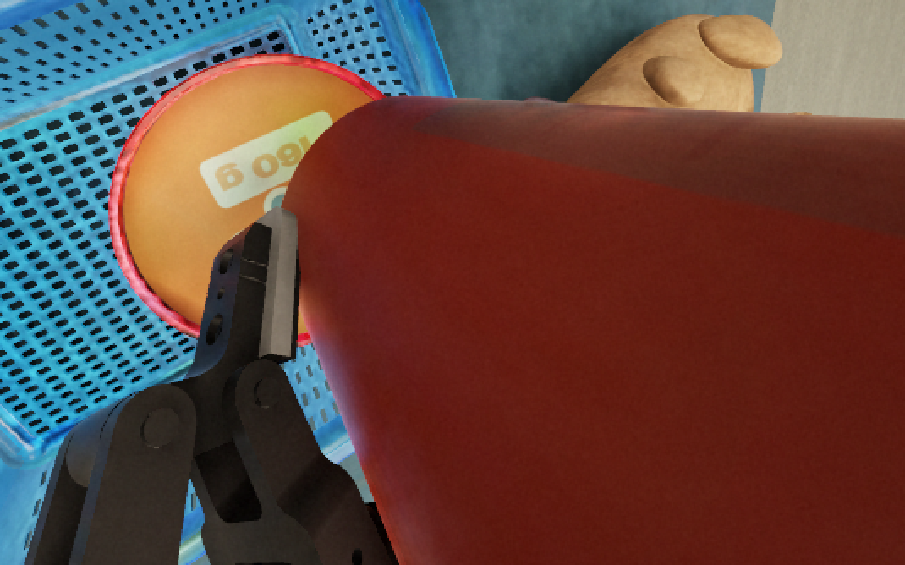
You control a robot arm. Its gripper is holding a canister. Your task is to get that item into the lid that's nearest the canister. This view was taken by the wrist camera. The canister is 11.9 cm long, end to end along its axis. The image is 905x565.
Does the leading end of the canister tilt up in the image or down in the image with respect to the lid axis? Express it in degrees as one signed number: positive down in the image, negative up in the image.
-6
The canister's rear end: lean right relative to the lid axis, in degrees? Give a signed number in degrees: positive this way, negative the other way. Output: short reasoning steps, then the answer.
Leading end at [392, 213]
50 mm back along its center line: [496, 286]
If it were straight, that would be at [467, 276]
The difference has a component of 32.9 px right
At about 3.5 px/mm, that's 32.9 / 3.5 = 9.4 mm
Its rear end leans asin(9.4 / 50) = 11° that way, so its leading end points left
Final answer: +11
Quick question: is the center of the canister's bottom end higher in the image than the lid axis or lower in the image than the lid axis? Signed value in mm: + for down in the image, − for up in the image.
-2.9
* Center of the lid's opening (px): [288, 213]
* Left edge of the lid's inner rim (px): [118, 232]
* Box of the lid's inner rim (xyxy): [120, 64, 419, 346]
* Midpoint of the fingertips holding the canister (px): [377, 259]
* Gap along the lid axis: 20.8 mm
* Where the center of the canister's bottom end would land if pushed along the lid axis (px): [373, 197]
